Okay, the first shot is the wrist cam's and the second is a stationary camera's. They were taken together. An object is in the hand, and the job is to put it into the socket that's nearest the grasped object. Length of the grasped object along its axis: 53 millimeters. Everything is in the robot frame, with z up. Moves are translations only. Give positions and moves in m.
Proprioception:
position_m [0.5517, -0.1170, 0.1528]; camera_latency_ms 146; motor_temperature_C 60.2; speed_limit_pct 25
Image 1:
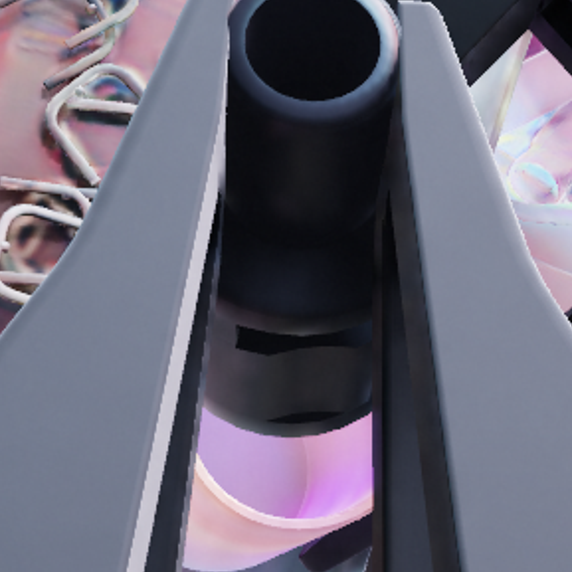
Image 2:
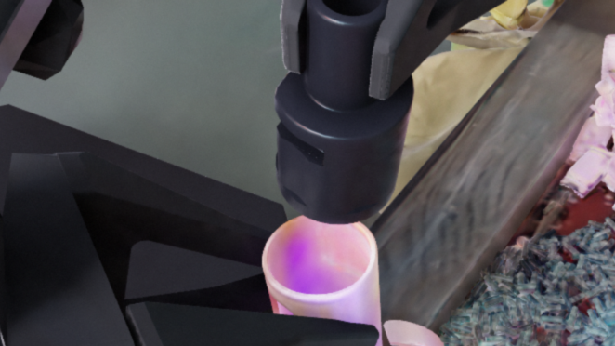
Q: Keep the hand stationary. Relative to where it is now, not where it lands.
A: [0.0000, 0.0000, 0.0000]
